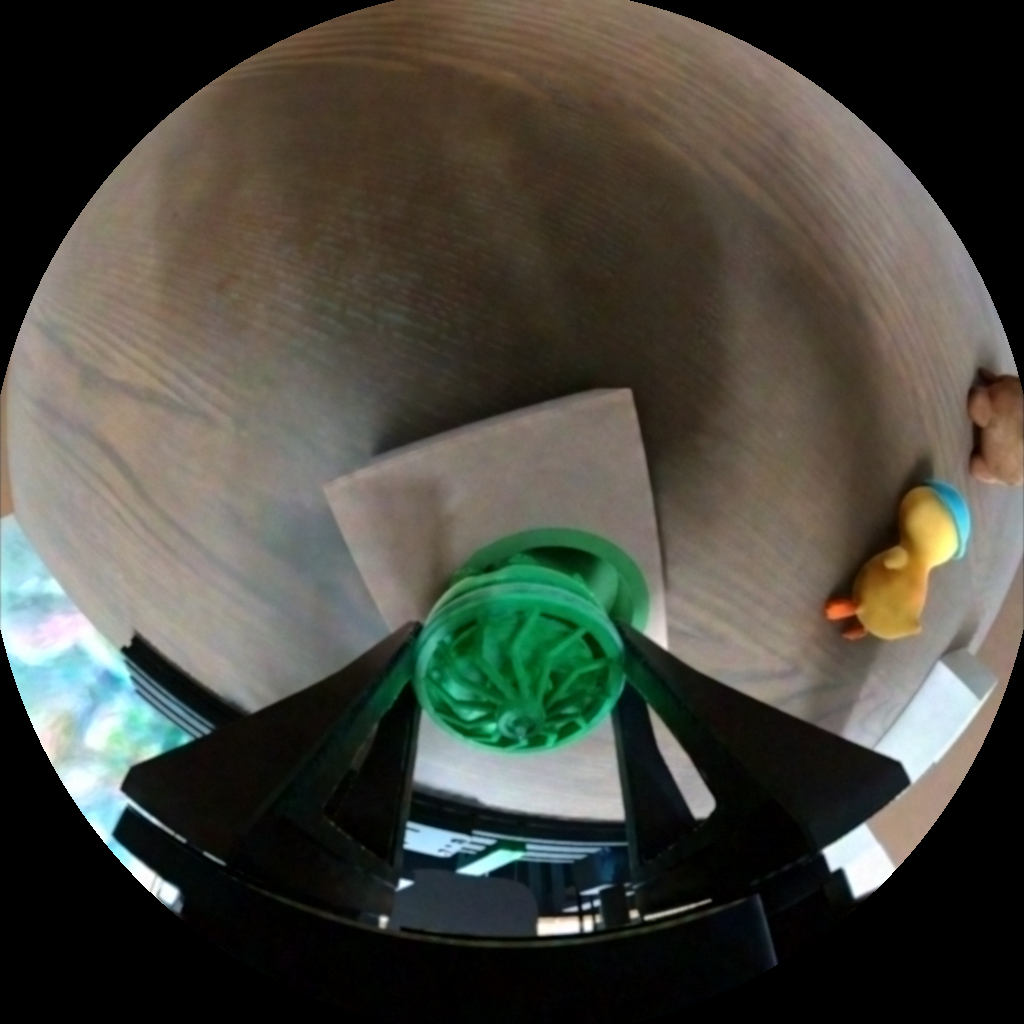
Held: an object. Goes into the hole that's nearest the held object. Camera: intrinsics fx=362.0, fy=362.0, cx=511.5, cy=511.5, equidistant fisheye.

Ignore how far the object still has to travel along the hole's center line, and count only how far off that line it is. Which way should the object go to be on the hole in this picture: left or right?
right
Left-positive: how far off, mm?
9 mm
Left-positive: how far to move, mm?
-9 mm
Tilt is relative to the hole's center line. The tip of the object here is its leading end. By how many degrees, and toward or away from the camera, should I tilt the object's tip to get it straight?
6 degrees, toward the camera.
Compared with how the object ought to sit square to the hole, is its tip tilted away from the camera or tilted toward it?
Away from the camera
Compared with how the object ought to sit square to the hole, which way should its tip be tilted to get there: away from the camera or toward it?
Toward it
